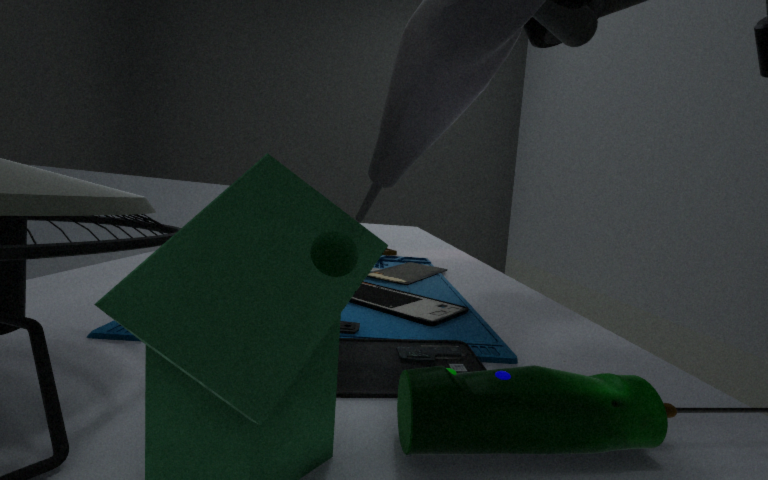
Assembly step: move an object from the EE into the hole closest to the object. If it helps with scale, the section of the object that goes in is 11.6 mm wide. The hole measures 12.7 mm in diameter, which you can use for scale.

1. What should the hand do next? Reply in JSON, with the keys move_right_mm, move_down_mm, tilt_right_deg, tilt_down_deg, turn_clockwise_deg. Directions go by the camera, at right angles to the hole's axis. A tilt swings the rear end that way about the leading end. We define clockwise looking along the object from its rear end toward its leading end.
{"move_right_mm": -2.9, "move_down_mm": 5.0, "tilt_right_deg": 1, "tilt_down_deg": 4, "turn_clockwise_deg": 0}
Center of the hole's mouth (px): (334, 253)
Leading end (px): (359, 218)
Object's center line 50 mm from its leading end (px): (462, 30)
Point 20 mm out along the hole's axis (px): (356, 220)
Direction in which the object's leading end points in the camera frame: [-0.32, 0.45, 0.83]
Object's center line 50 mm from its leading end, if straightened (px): (469, 48)
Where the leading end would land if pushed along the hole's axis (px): (346, 237)
